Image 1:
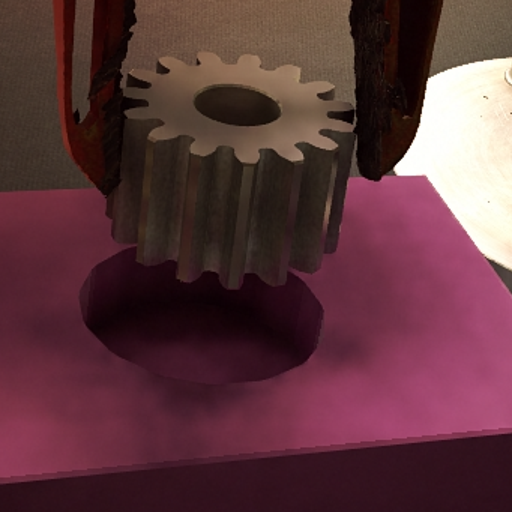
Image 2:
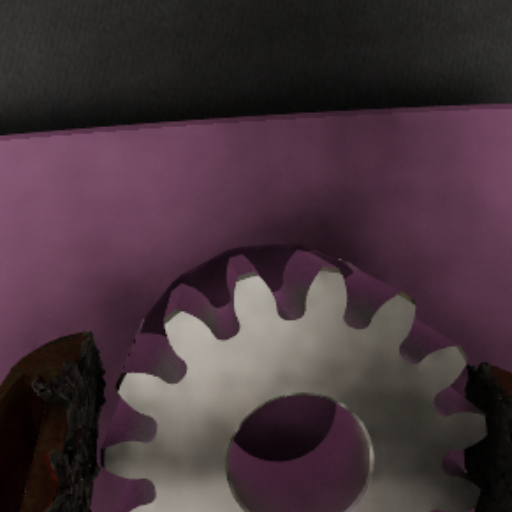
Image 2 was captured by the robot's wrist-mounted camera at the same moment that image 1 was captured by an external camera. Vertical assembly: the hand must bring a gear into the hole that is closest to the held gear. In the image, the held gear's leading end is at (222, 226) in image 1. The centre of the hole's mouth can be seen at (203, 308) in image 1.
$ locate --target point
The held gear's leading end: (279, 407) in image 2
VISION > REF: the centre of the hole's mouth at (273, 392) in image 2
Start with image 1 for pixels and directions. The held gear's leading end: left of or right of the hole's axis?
Right
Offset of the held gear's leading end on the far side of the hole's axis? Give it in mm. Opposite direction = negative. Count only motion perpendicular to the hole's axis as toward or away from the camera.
-2
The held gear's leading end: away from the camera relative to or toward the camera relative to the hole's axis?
Toward
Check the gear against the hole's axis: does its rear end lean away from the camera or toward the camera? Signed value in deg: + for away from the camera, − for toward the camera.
1
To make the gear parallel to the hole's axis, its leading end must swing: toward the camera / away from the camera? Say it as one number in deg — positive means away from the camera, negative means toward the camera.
1
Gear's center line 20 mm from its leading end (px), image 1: (234, 129)
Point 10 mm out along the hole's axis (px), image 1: (209, 264)
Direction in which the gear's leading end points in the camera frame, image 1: [-0.13, 0.83, 0.53]
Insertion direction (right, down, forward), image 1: [-0.15, 0.82, 0.55]
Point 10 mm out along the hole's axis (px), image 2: (278, 406)
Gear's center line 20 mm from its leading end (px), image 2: (295, 451)
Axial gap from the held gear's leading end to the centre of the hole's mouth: 20 mm
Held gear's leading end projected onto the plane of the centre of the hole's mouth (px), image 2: (269, 378)
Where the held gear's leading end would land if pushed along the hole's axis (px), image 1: (209, 315)
